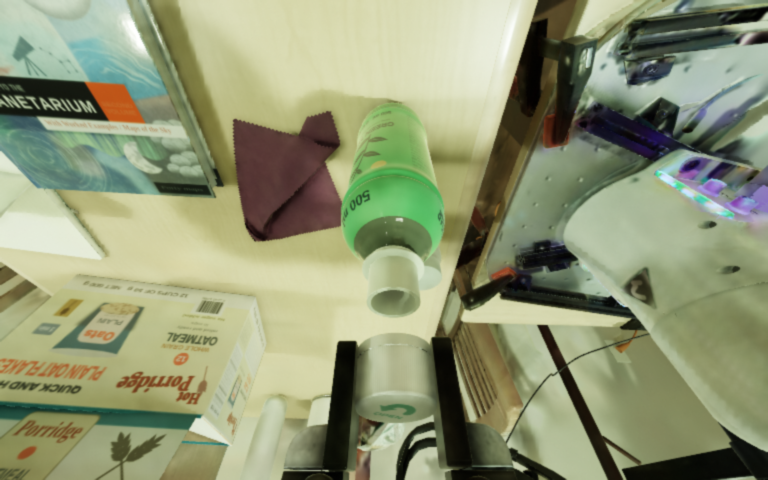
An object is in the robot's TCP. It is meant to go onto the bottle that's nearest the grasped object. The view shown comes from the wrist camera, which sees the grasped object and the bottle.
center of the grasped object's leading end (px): (394, 352)
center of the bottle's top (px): (393, 303)
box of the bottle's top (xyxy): [366, 287, 420, 318]
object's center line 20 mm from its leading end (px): (396, 408)
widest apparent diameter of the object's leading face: 75 px
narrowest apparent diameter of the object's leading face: 37 px
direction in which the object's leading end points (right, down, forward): [0.00, -0.63, 0.77]
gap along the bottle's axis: 22 mm
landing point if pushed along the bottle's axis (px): (394, 306)
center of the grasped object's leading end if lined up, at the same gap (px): (393, 350)

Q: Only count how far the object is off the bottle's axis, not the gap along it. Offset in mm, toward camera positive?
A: -2 mm

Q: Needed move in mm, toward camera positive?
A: 2 mm

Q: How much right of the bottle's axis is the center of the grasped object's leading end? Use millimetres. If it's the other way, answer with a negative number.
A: 0

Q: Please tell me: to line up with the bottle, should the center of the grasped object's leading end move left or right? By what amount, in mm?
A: 0 mm

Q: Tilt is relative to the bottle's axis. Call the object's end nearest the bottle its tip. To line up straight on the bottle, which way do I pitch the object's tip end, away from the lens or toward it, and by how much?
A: Toward the lens, 3°

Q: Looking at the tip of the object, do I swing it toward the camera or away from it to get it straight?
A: Toward
